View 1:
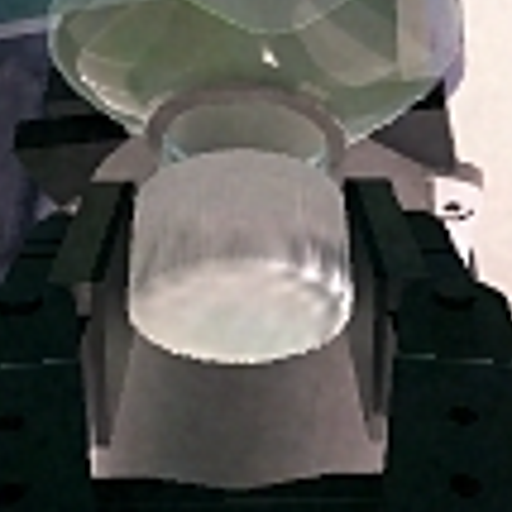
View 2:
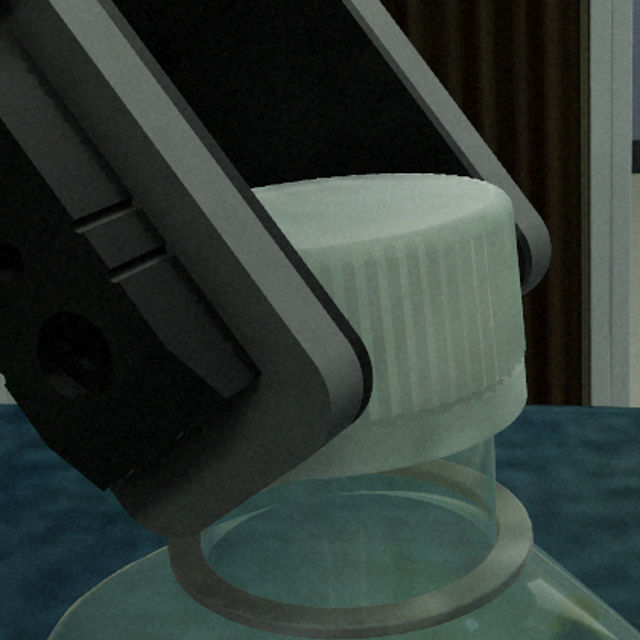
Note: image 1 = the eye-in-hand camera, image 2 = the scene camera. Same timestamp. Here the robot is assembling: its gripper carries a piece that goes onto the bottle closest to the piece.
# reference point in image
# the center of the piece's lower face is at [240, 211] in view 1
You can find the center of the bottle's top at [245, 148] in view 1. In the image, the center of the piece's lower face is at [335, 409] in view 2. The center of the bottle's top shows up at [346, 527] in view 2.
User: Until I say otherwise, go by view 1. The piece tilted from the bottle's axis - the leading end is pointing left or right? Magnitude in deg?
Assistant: Left, 3 deg
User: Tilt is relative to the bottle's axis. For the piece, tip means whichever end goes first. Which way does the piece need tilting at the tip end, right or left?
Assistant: Right
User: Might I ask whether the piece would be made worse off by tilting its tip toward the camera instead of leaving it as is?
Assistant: No
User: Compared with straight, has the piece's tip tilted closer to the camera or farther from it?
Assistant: Farther from the camera.
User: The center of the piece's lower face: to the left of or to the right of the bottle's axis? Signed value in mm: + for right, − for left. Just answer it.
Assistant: -0.1
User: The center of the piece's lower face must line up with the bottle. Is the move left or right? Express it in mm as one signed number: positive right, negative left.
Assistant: 0.1
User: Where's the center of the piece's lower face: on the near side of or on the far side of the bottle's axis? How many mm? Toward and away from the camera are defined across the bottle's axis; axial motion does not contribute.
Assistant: Near side, 0.2 mm
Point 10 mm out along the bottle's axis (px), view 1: [241, 203]
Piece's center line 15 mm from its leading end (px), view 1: [240, 300]
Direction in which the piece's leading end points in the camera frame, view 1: [-0.03, -0.77, 0.64]
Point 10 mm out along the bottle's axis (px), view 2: [339, 424]
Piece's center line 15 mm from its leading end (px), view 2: [316, 238]
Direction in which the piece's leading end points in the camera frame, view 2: [0.14, 0.96, 0.26]
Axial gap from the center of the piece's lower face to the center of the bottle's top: 11.5 mm
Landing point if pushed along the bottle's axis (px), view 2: [344, 527]
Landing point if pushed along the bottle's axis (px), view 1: [244, 147]
